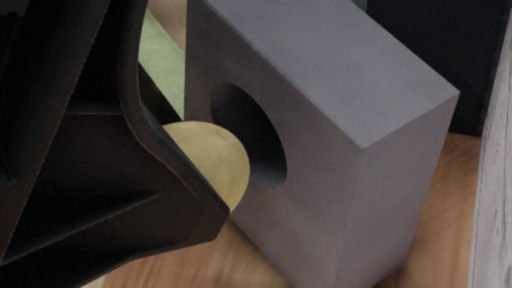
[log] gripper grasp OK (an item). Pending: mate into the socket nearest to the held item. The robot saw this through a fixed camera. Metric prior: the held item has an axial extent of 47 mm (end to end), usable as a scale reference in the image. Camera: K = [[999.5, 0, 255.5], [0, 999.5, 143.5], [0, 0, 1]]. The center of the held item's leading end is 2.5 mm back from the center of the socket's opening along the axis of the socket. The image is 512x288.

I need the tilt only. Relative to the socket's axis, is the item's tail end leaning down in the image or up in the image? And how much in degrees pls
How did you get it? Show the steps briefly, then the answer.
Leading end at (239, 149)
10 mm back along its center line: (212, 163)
If it were straight, that would be at (212, 164)
The difference has a component of 0.8 px up in the image
At about 3.53 px/mm, that's 0.8 / 3.53 = 0.2 mm
Its tail end leans asin(0.2 / 10) = 1° that way, so its leading end points down in the image
=> 1° up
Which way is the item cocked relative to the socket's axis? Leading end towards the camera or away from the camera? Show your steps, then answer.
If it were straight, the item would be seen about 64° from end-on
It's seen about 61° from end-on
Its tail end leans 64 - 61 = 3° towards the camera, so its leading end points away from the camera
=> Away
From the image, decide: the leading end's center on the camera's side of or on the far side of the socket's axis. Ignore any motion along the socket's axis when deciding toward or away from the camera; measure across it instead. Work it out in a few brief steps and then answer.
Leading end at (239, 149), socket at (246, 136)
Gap along the axis ≈ 2.5 mm
Pushed straight in, it lands at (246, 145)
Its miss has a component of 4.9 px away from the camera
Scale that way ≈ 1.55 px/mm
Offset = 4.9 / 1.55 = 3.2 mm
=> Far side
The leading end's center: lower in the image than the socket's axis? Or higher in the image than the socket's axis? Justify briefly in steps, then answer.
Leading end at (239, 149), socket at (246, 136)
Gap along the axis ≈ 2.5 mm
Pushed straight in, it lands at (246, 145)
Its miss has a component of 8.3 px down in the image
Scale that way ≈ 3.47 px/mm
Offset = 8.3 / 3.47 = 2.4 mm
=> Lower
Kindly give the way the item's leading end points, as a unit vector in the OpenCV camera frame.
[0.77, -0.40, 0.49]
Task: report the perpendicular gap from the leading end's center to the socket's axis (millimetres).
4.0
